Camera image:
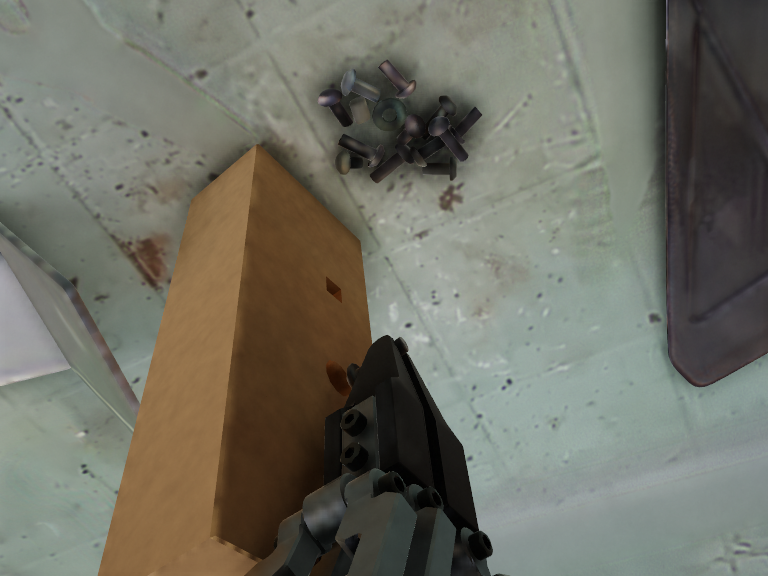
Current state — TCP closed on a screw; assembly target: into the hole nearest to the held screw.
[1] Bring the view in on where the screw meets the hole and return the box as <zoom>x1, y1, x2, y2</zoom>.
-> <zoom>290, 310, 420, 440</zoom>
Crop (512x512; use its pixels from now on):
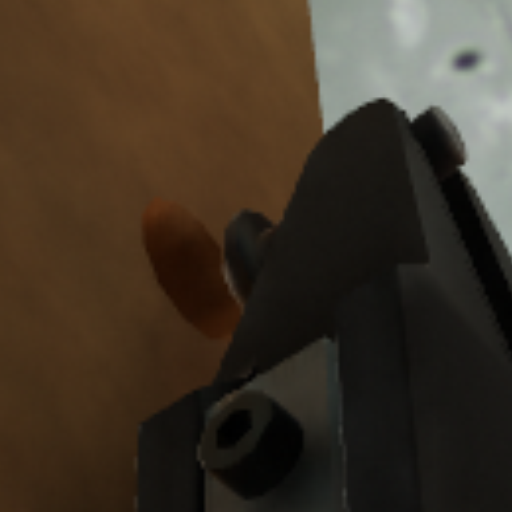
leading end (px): (246, 284)
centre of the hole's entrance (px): (192, 269)
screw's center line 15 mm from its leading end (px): (408, 181)
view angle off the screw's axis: 64.1°
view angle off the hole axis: 63.4°
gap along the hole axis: 5.1 mm
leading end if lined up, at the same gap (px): (244, 235)
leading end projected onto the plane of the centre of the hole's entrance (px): (194, 318)
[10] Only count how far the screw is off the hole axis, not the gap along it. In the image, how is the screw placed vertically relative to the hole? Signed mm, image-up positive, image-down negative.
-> -3.1 mm
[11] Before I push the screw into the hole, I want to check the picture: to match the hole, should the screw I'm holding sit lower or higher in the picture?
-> higher
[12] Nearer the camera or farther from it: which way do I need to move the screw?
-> Farther from it.
